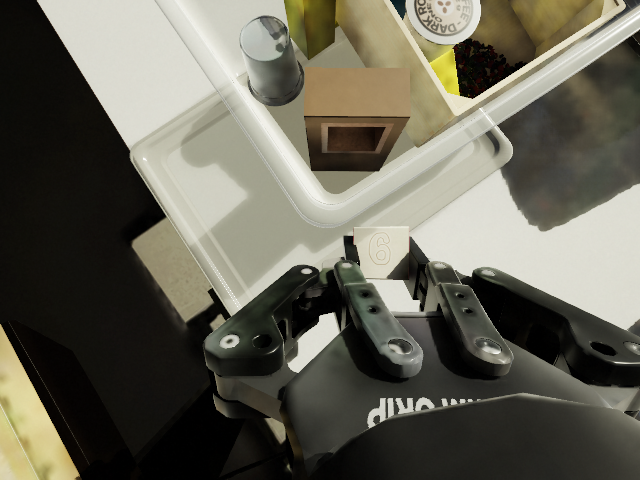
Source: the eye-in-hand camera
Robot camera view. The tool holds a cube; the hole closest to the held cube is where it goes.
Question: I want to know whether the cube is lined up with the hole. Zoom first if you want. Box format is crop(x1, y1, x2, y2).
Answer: crop(260, 70, 480, 290)
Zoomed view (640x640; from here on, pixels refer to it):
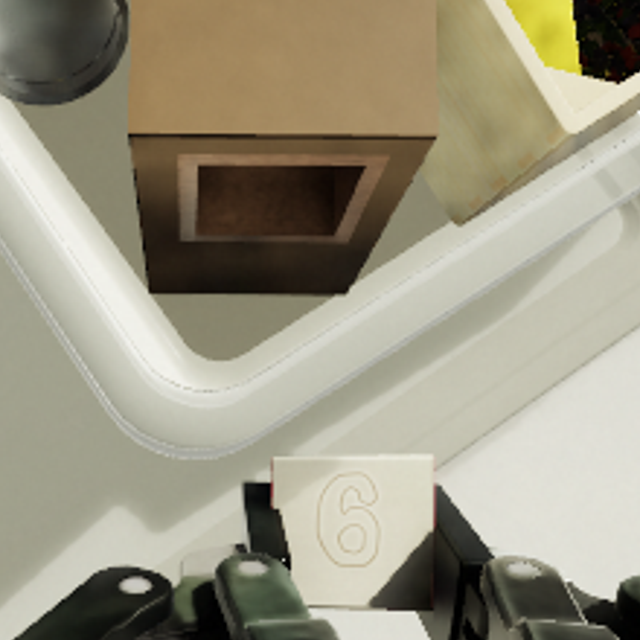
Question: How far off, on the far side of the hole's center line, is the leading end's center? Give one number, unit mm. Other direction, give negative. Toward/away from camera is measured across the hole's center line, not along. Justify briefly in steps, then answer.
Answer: Leading end at (348, 464), hole at (272, 203)
Gap along the axis ≈ 59.0 mm
Pushed straight in, it lands at (346, 196)
Its miss has a component of 2.7 px nearer to the camera
Scale that way ≈ 2.12 px/mm
Offset = 2.7 / 2.12 = 1.3 mm
=> -1.3
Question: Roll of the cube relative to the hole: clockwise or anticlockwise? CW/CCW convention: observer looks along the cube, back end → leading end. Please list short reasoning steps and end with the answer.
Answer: Across its leading end, its midline runs from (275, 465) to (423, 464)
Matched to the hole, that would run from (275, 463) to (420, 465)
So it's rolled about 9° anticlockwise
=> anticlockwise
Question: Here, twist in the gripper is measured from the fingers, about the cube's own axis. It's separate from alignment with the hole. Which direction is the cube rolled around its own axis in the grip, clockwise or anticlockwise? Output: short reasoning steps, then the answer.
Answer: Across its leading end, its midline runs from (275, 465) to (423, 464)
Square in the fingers, that would run from (275, 463) to (420, 465)
So it's rolled about 9° anticlockwise
=> anticlockwise
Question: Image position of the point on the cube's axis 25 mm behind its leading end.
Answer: (348, 584)
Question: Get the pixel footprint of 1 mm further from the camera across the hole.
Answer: 2.1
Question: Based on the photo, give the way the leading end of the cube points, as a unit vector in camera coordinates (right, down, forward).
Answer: [0.02, -1.00, 0.09]
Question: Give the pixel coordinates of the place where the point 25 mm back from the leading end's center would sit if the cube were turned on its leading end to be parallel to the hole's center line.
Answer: (349, 584)
